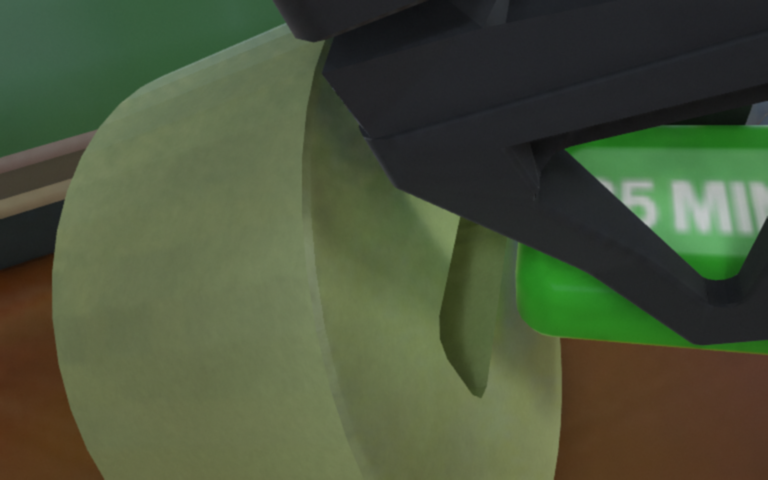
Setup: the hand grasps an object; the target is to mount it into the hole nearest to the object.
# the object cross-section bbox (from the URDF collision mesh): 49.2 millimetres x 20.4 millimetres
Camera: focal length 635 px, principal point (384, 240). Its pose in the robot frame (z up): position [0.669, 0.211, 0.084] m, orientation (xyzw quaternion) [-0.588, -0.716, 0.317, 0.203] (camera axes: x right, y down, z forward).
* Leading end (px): (521, 224)
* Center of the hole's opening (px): (478, 269)
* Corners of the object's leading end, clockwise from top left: (527, 129), (527, 181), (514, 326), (513, 280)
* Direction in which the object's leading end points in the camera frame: [-0.97, -0.05, 0.26]
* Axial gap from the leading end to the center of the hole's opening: 4.9 mm
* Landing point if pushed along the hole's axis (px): (500, 228)
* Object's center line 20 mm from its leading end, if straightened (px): (613, 206)
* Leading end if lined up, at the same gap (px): (501, 265)

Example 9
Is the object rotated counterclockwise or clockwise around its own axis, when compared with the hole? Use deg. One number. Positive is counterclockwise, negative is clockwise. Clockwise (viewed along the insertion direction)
+5.8

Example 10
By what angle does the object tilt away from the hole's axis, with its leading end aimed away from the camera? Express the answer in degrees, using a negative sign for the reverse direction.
-14.0

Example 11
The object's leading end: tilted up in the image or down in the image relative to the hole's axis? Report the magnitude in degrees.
13.2° up

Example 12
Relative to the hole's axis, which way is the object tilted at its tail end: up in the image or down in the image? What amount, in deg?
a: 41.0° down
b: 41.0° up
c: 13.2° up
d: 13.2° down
d

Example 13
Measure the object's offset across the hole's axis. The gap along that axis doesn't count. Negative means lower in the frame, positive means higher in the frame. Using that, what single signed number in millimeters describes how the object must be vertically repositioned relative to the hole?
-7.8 mm

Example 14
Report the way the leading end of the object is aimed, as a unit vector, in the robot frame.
[0.01, -1.00, -0.07]

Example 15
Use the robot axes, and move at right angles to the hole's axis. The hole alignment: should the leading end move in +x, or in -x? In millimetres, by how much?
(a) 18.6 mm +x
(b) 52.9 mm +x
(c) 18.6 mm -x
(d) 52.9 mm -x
a

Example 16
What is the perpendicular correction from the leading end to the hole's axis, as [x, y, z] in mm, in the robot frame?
[18.6, -2.7, 6.4]

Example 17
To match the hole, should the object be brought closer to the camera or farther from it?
Closer

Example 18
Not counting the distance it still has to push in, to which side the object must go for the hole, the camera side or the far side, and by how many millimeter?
To the camera side, 18.3 mm.

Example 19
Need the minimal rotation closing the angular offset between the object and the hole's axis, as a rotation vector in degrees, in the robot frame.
[19, 0, -1]
